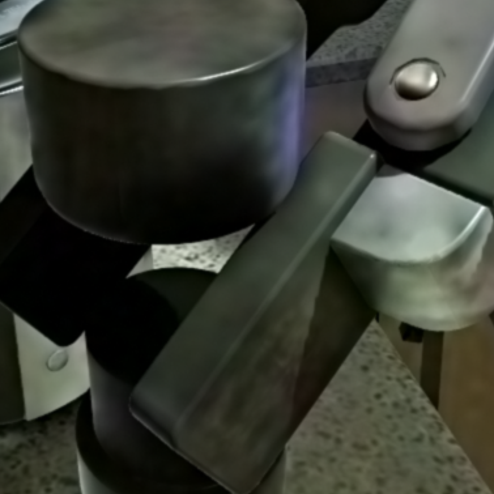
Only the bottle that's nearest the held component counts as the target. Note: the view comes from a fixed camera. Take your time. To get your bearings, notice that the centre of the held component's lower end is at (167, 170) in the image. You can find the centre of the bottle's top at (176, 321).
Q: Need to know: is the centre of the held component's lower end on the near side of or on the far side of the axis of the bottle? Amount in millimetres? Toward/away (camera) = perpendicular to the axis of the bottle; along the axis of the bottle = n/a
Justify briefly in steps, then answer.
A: Lower end at (167, 170), bottle at (176, 321)
Gap along the axis ≈ 27.2 mm
Pushed straight on, it lands at (174, 350)
Its miss has a component of 28.6 px to the near side
Scale that way ≈ 5.22 px/mm
Offset = 28.6 / 5.22 = 5.5 mm
Answer: 5.5 mm to the near side
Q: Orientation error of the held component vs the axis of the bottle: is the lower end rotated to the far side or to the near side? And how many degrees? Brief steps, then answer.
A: If it were straight, the held component would be seen about 58° from end-on
It's seen about 58° from end-on
Its rear end leans 58 - 58 = 0°
Answer: 0 degrees
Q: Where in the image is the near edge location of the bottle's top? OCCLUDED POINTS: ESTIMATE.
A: (179, 390)
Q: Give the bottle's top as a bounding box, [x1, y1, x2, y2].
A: [84, 264, 269, 389]
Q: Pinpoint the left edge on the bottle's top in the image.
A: (83, 323)
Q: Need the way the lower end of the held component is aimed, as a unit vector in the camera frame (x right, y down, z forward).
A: [0.07, 0.87, 0.49]
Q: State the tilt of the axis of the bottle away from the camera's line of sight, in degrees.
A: 49
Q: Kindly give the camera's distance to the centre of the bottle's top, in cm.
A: 13.1 cm
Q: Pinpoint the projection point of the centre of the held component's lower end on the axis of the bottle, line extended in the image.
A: (170, 146)
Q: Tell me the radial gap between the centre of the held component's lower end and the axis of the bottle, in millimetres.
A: 5.5
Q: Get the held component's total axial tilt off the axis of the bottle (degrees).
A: 1
